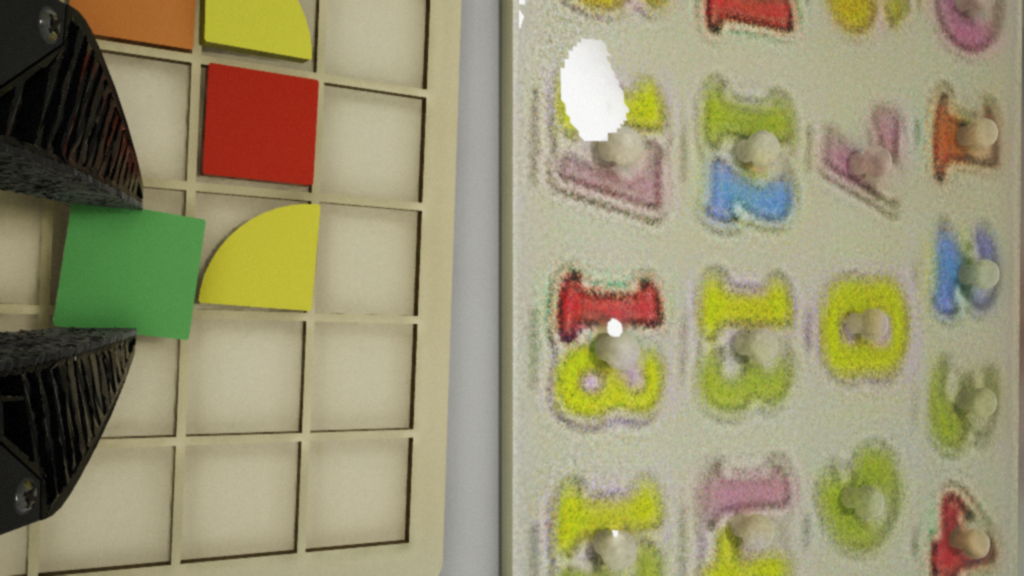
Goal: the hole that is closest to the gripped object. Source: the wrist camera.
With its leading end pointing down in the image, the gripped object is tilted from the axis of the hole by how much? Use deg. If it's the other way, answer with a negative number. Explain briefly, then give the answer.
Leading end at (130, 270)
10 mm back along its center line: (134, 270)
If it were straight, that would be at (133, 270)
The difference has a component of 0.0 px up in the image
At about 4.88 px/mm, that's 0.0 / 4.88 = 0.0 mm
Its rear end leans asin(0.0 / 10) = 0° that way
Final answer: 0
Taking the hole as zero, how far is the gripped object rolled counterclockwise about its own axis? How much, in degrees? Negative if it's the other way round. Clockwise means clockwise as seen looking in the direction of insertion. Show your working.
Across its leading end, its midline runs from (120, 331) to (139, 210)
Matched to the hole, that would run from (127, 332) to (132, 209)
So it's rolled about 6° clockwise
Final answer: -6
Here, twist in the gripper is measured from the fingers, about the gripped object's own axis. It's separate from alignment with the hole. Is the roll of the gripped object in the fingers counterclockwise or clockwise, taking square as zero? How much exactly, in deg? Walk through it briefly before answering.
Across its leading end, its midline runs from (120, 331) to (139, 210)
Square in the fingers, that would run from (127, 332) to (133, 209)
So it's rolled about 5° clockwise
Final answer: 5° clockwise
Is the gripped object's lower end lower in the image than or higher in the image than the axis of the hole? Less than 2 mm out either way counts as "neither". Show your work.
Leading end at (130, 270), hole at (120, 245)
Gap along the axis ≈ 14.9 mm
Pushed straight in, it lands at (125, 271)
Its miss has a component of 25.4 px down in the image
Scale that way ≈ 4.36 px/mm
Offset = 25.4 / 4.36 = 5.8 mm
Final answer: Lower
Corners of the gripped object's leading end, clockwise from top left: (71, 199), (202, 220), (185, 338), (52, 324)
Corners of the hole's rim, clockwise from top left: (54, 178), (187, 189), (181, 309), (48, 305)
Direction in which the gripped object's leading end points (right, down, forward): [-0.47, -0.01, 0.88]
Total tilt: 1°
